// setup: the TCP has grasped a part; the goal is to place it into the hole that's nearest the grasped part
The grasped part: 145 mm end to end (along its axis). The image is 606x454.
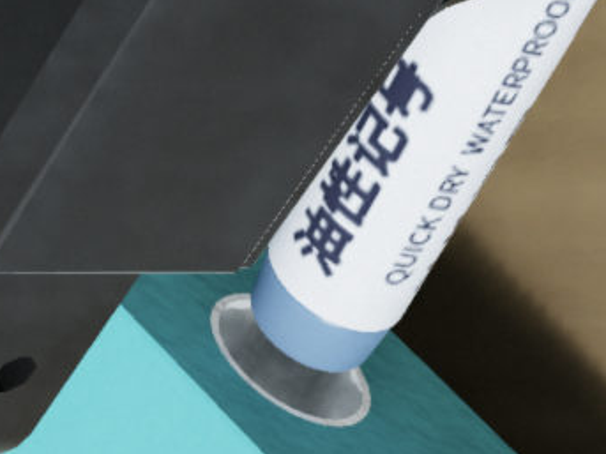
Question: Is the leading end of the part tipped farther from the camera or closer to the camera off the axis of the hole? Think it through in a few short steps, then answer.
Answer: If it were straight, the part would be seen about 60° from end-on
It's seen about 51° from end-on
Its rear end leans 60 - 51 = 9° closer to the camera, so its leading end points farther from the camera
Answer: farther
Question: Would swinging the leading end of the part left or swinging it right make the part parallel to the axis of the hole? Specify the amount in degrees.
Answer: left, 3 deg
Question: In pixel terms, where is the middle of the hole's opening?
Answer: [291, 358]
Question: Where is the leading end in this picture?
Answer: [308, 324]
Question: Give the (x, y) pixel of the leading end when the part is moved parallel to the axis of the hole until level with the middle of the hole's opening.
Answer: [292, 348]
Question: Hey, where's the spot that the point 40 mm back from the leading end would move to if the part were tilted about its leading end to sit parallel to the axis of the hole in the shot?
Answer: [496, 42]
